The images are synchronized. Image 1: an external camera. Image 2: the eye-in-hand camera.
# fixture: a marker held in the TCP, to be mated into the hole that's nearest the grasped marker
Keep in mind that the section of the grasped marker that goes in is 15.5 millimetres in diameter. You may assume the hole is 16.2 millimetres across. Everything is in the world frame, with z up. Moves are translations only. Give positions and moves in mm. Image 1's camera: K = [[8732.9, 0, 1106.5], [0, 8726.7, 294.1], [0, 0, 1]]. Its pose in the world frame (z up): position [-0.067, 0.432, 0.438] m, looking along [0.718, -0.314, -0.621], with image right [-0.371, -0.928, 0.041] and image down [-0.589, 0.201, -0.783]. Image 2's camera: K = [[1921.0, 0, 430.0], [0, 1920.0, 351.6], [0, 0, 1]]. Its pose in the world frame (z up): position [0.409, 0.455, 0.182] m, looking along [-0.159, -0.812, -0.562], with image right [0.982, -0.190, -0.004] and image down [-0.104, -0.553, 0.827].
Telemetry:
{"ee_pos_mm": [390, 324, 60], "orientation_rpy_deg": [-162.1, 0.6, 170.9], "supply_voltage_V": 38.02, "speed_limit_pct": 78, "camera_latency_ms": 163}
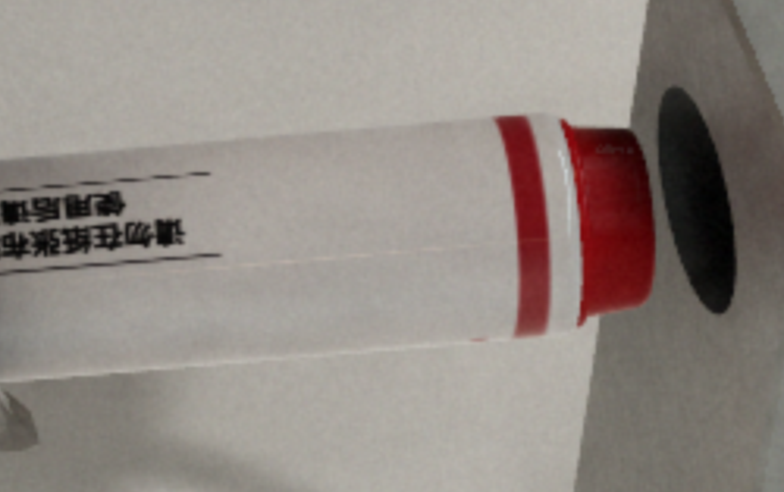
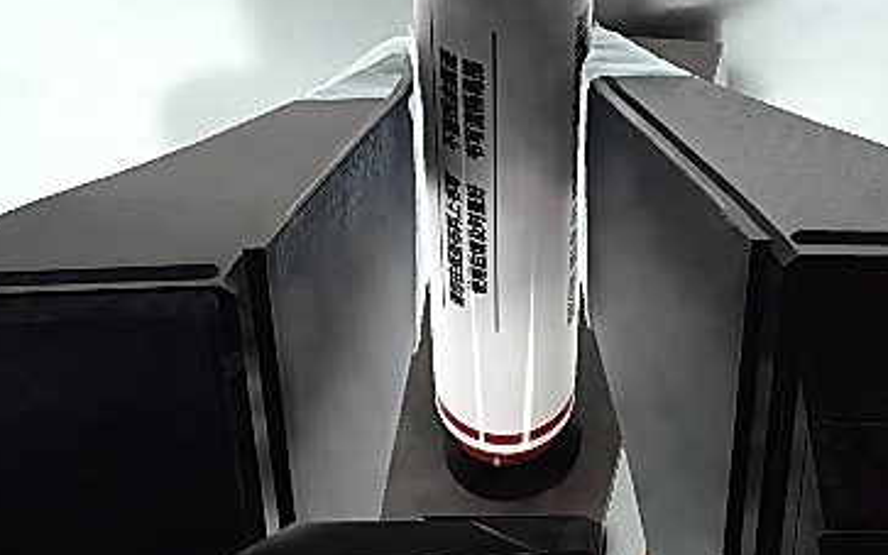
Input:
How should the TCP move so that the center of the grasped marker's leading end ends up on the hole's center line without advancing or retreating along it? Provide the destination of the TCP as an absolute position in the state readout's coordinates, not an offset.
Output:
[390, 324, 60]

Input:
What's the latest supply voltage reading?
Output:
38.02 V
